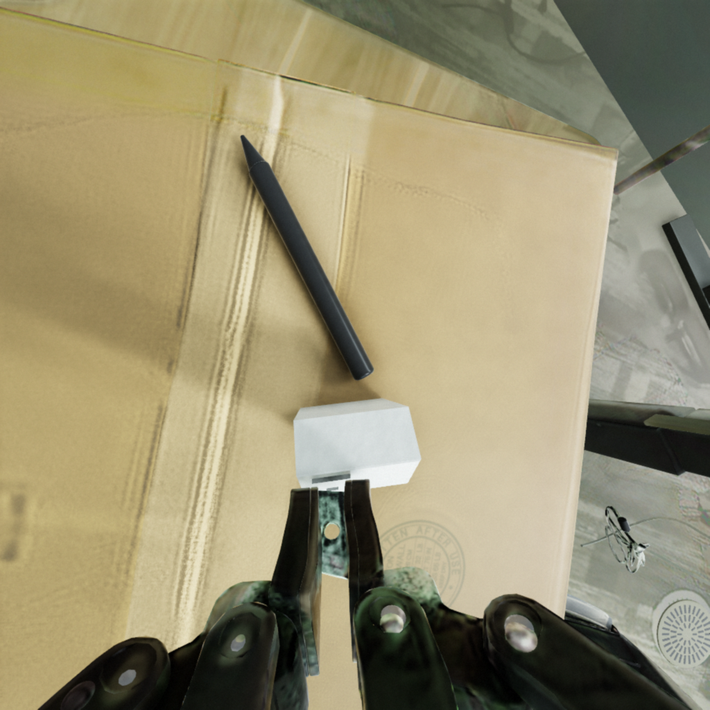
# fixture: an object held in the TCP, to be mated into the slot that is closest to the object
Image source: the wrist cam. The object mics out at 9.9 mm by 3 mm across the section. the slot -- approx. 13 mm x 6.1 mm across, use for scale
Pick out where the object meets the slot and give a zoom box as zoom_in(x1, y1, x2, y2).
zoom_in(250, 460, 430, 640)
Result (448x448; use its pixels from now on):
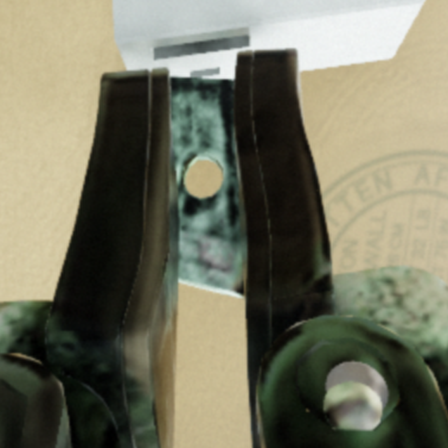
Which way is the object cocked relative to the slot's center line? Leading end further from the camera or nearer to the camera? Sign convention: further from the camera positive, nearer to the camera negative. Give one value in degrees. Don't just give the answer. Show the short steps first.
If it were straight, the object would be seen about 77° from end-on
It's seen about 72° from end-on
Its tail end leans 77 - 72 = 5° nearer to the camera, so its leading end points further from the camera
Answer: +5
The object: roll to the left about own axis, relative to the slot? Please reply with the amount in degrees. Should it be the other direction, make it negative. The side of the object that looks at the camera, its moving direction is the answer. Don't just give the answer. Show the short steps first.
Across its leading end, its midline runs from [163, 78] to [237, 72]
Matched to the slot, that would run from [163, 77] to [237, 72]
So it's rolled about 1° to the left
Answer: +1
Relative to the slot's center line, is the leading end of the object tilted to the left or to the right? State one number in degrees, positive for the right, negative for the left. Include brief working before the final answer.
Leading end at [200, 75]
20 mm back along its center line: [206, 247]
If it were straight, that would be at [217, 247]
The difference has a component of 10.5 px to the left
At about 8.53 px/mm, that's 10.5 / 8.53 = 1.2 mm
Its tail end leans asin(1.2 / 20) = 3° that way, so its leading end points to the right
Answer: +3
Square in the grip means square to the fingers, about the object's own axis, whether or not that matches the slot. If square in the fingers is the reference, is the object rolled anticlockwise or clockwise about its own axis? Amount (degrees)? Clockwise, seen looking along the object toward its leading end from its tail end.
1° clockwise
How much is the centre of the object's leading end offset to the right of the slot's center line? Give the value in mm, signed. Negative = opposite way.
-0.5
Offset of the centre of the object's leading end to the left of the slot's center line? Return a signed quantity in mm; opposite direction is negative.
+0.5
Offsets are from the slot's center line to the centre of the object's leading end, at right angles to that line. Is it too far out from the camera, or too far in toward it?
Too far out from the camera, 1.8 mm.
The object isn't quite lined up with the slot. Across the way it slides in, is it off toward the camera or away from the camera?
away
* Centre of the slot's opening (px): [201, 47]
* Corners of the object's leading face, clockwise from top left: [162, 74], [237, 68], [237, 75], [164, 81]
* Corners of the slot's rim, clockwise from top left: [150, 48], [250, 34], [250, 46], [153, 60]
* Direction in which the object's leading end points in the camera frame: [-0.08, -0.78, 0.62]
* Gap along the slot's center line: 3.0 mm
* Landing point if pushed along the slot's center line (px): [198, 51]
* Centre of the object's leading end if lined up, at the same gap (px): [203, 71]
